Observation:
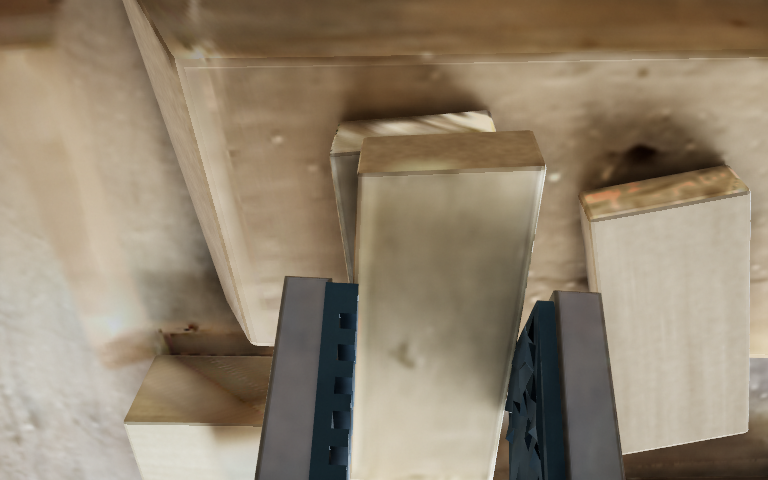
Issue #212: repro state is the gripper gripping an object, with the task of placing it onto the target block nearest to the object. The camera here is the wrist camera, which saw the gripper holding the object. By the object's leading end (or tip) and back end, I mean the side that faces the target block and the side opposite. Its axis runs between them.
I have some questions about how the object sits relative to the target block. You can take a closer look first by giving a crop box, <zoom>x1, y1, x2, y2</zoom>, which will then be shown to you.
<zoom>180, 0, 610, 430</zoom>
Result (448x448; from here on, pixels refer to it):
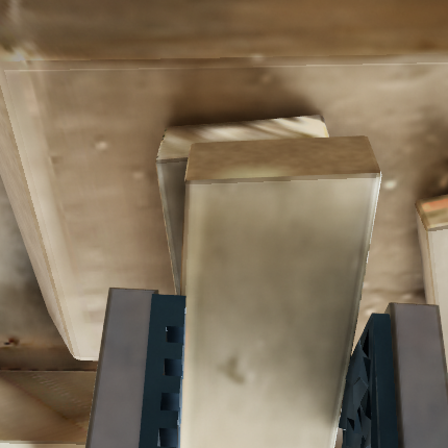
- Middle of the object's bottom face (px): (261, 305)
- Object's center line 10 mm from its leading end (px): (263, 345)
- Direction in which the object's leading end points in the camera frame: [0.03, -0.47, 0.88]
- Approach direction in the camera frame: [0.03, -0.45, 0.89]
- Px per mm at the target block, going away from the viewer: 6.0
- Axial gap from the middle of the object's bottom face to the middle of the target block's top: 3.5 mm
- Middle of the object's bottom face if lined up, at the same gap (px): (257, 304)
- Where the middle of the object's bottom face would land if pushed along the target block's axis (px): (261, 293)
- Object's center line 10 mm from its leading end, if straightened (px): (262, 343)

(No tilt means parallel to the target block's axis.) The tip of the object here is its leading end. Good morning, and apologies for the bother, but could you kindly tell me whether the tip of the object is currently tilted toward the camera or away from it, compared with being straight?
Toward

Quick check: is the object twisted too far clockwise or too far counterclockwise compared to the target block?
clockwise

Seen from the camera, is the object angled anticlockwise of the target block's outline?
No

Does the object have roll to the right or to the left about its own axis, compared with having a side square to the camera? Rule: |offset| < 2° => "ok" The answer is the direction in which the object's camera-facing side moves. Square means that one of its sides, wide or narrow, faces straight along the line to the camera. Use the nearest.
Right

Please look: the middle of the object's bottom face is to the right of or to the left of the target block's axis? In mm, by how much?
Right, 0.5 mm

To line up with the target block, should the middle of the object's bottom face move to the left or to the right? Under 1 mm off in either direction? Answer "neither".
neither

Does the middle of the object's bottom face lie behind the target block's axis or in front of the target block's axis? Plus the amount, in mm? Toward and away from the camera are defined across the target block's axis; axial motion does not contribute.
Behind, 0.1 mm
